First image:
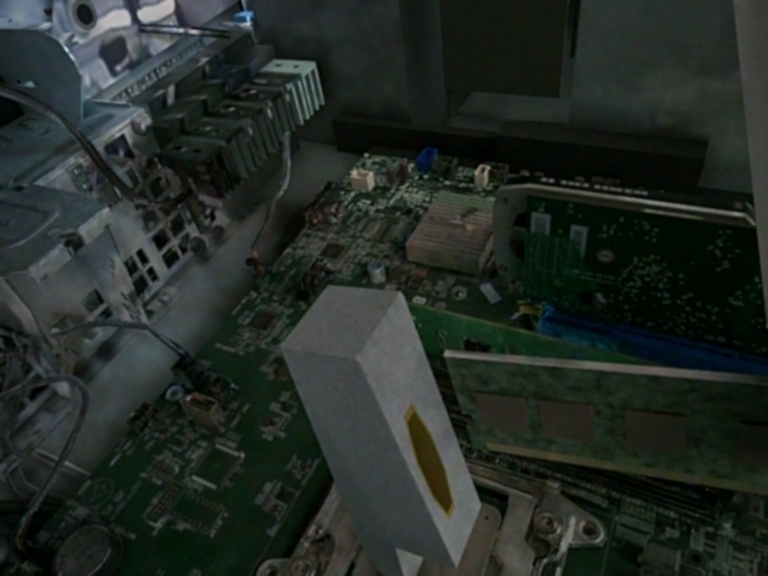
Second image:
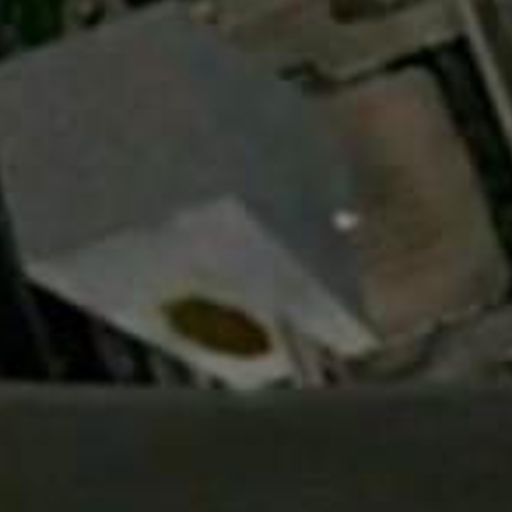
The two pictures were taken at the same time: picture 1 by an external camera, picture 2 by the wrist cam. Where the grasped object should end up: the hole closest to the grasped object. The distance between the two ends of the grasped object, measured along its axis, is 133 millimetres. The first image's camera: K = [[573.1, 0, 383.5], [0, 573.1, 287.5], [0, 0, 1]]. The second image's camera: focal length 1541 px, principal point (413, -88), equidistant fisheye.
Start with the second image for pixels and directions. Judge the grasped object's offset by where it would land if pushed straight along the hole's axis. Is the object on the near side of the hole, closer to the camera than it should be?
Yes
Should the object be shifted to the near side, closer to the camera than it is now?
No
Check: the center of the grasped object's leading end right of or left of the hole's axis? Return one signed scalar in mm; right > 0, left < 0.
7.7
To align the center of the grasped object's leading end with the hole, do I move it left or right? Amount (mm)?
left, 7.7 mm
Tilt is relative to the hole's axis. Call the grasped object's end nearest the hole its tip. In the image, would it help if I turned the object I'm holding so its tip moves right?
Yes
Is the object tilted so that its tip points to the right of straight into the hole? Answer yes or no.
no
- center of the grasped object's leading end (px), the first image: (460, 402)
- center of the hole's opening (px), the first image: (431, 466)
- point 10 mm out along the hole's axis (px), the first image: (472, 477)
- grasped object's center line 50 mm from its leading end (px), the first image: (725, 435)
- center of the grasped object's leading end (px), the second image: (305, 336)
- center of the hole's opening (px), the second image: (223, 331)
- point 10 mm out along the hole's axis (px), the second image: (252, 419)
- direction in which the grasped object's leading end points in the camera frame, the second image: [-0.42, -0.81, 0.40]
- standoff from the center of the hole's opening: 6.2 mm
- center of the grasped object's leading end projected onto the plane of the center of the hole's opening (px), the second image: (285, 278)
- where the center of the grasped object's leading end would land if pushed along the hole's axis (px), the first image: (435, 397)
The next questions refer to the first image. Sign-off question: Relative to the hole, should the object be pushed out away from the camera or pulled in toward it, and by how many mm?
Out away from the camera, 5.3 mm
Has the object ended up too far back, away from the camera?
No
